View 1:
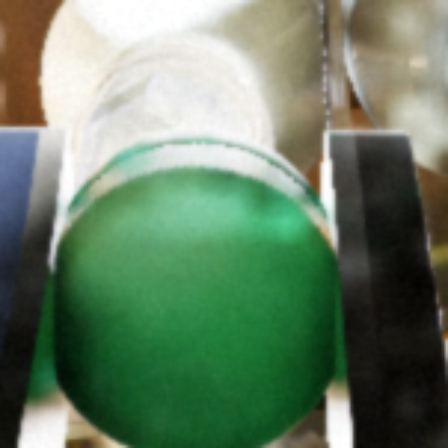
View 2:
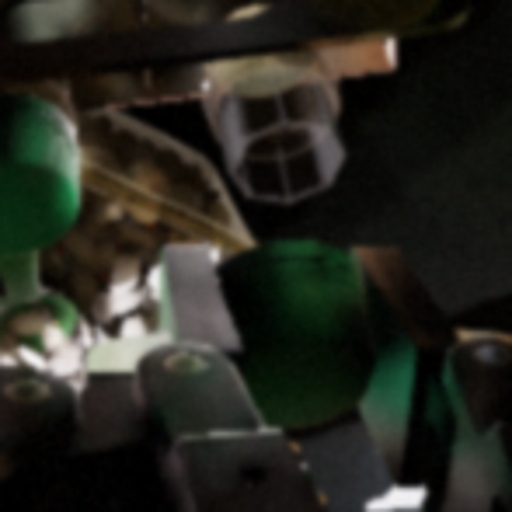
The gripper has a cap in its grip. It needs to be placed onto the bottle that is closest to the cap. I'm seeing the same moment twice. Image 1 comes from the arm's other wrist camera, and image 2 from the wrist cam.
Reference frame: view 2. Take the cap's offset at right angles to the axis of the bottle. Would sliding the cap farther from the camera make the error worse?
No
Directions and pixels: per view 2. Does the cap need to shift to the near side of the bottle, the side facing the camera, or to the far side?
far
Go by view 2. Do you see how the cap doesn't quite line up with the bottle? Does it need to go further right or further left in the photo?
It needs to go further right.
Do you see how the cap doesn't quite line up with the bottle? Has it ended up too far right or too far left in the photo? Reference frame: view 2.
It's ended up too far left.
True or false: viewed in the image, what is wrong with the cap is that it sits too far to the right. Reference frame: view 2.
False
